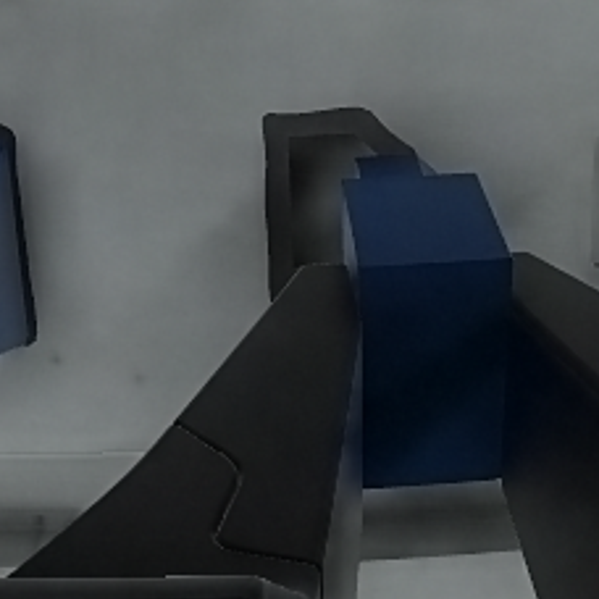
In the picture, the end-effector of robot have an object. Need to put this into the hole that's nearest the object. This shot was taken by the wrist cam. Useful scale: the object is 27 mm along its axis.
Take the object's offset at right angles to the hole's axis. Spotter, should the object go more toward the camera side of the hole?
Yes
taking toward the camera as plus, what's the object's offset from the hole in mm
-1.9 mm
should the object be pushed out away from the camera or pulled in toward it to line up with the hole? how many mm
pulled in toward the camera, 1.9 mm
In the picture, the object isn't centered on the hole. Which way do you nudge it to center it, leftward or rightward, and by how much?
Leftward, 5.0 mm
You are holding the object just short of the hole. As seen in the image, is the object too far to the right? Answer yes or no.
Yes
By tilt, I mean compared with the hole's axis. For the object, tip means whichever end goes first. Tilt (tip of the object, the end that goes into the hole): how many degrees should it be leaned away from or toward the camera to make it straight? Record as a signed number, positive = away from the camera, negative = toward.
5°
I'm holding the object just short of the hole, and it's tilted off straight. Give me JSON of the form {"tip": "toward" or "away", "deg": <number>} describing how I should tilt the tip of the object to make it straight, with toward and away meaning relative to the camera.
{"tip": "away", "deg": 5}
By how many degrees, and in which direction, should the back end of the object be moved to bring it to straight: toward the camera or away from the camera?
5°, toward the camera
